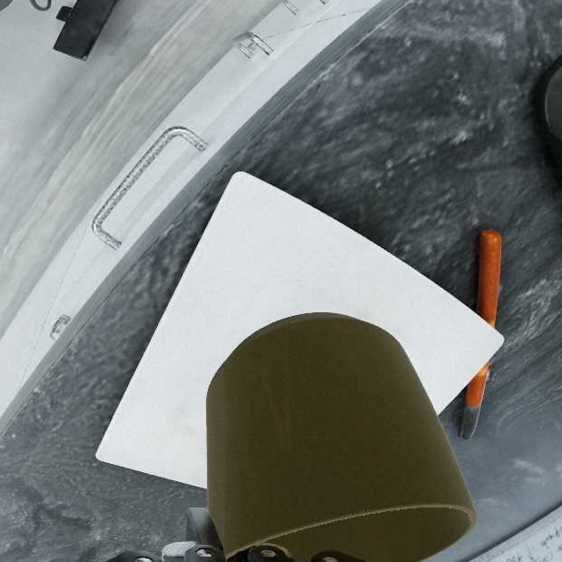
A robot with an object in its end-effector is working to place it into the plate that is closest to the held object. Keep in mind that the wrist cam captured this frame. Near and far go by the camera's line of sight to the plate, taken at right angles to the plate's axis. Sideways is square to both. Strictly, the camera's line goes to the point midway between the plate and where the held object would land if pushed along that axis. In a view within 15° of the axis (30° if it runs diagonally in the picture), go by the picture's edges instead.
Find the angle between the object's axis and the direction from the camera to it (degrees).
53°
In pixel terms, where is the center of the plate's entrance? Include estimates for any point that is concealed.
[309, 394]
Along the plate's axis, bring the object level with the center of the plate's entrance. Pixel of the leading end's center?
[298, 358]
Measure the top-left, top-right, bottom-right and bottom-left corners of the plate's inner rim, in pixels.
[254, 178], [498, 343], [327, 511], [108, 449]
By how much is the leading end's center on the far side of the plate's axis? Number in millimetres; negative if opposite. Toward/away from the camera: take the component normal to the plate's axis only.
-26.8
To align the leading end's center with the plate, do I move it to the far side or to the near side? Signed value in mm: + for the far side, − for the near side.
26.8
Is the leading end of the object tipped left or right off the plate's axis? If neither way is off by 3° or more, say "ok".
right
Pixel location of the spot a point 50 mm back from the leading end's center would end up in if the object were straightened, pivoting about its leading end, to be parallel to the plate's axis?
[330, 449]
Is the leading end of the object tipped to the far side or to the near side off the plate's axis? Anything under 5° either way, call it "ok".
near side
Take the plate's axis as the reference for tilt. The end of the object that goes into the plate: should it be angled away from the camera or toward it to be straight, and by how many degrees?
Away from the camera, 11°
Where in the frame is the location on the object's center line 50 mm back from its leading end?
[326, 463]
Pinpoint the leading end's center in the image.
[303, 371]
